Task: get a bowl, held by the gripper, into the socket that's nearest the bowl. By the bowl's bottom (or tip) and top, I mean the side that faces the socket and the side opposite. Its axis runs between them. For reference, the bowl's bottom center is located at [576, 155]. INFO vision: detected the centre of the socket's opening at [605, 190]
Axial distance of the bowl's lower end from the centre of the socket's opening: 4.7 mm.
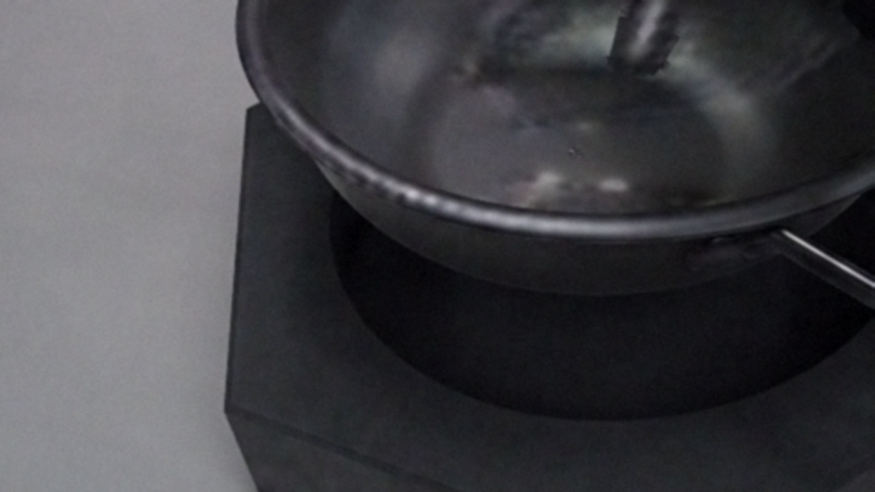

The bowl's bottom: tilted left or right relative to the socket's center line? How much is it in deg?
6° left
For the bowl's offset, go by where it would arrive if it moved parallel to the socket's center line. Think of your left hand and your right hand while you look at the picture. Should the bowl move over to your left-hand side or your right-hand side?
It should move over to the right-hand side.
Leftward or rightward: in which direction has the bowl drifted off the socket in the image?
Leftward
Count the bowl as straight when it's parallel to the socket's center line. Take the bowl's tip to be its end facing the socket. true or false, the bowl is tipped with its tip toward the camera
true
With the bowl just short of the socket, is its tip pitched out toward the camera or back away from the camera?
Out toward the camera
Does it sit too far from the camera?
Yes.
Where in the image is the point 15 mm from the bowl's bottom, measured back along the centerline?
[583, 75]
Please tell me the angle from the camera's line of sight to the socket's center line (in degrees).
46
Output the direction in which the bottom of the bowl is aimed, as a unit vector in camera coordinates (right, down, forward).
[0.09, 0.68, 0.72]
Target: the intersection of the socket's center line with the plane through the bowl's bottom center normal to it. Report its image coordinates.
[604, 168]
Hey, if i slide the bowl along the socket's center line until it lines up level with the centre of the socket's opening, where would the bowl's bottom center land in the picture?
[577, 177]
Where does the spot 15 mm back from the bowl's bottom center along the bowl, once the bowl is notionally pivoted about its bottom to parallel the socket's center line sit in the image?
[572, 79]
